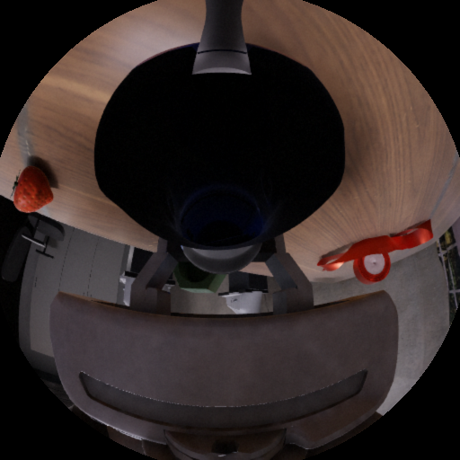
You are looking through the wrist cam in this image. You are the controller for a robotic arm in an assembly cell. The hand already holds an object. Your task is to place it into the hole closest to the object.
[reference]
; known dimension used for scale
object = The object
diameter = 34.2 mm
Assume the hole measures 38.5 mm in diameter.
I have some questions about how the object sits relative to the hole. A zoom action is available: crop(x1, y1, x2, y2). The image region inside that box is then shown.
crop(90, 90, 320, 320)
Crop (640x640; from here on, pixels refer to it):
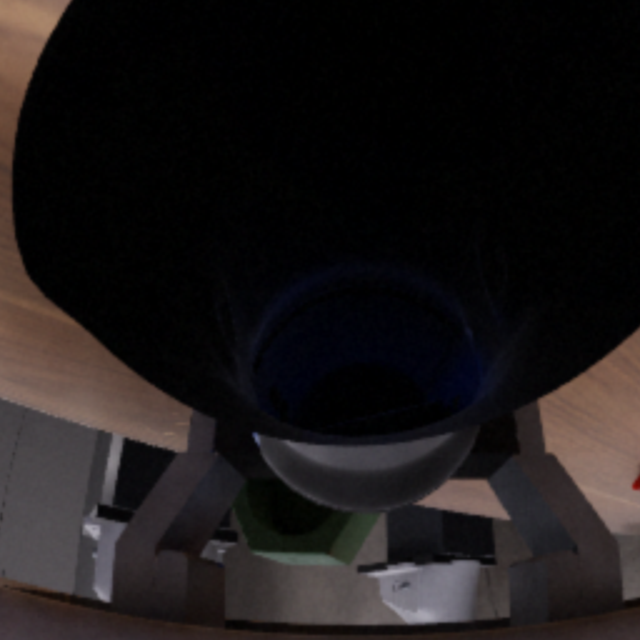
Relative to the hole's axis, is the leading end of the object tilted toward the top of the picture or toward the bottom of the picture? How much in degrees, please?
Up, 13 degrees
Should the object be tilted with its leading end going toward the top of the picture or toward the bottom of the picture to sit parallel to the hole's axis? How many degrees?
Down, 13 degrees
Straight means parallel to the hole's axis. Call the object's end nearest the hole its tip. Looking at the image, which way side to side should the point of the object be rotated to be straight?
Right
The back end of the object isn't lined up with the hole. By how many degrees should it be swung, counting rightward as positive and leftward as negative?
-10°
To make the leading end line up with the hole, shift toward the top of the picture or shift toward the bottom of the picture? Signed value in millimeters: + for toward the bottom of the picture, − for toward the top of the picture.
-4
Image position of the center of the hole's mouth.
[292, 486]
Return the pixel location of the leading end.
[366, 443]
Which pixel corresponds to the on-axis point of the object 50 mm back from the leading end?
[365, 400]
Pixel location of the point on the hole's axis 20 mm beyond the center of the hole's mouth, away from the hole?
[274, 470]
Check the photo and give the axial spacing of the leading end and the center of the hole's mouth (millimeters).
52 mm
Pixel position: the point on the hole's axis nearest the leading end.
[234, 434]
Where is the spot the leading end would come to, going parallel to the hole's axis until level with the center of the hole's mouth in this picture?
[391, 493]
